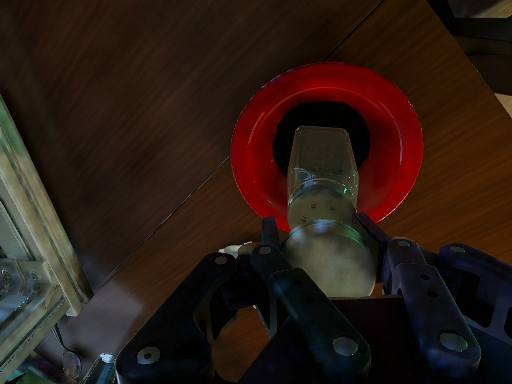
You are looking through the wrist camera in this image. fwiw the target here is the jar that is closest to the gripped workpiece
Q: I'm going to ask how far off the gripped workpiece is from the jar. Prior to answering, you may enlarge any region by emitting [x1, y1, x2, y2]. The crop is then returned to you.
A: [210, 120, 430, 340]
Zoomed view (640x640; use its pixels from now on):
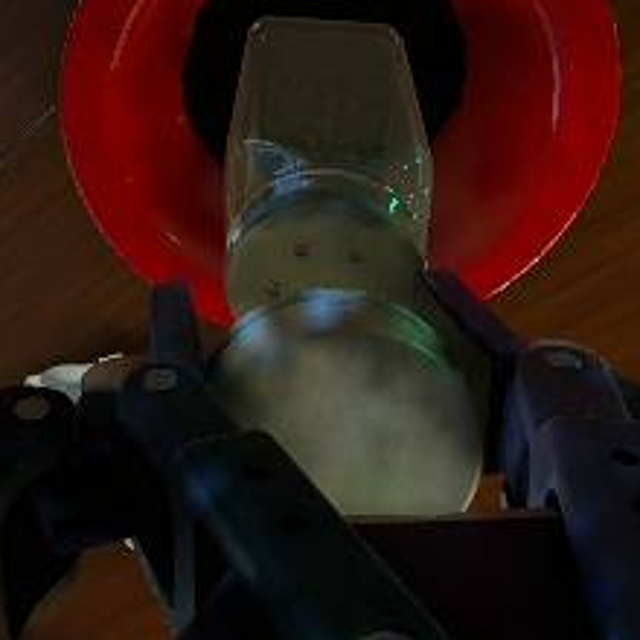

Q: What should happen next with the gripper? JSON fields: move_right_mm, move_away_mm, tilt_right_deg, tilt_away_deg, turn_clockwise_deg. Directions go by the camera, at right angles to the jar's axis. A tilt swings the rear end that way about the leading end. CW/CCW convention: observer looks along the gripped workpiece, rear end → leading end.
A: {"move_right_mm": 0.3, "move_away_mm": -0.2, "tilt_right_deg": -10, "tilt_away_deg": 9, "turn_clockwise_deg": 0}
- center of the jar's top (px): (324, 293)
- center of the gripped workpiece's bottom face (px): (331, 415)
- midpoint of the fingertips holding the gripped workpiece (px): (296, 316)
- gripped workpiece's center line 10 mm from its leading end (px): (345, 450)
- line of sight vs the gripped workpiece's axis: 34.5°
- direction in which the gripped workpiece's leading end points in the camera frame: [0.00, -0.32, 0.95]
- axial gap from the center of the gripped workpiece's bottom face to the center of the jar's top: 36 mm
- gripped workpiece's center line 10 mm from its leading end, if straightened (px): (333, 459)
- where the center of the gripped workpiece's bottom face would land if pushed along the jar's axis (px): (323, 293)
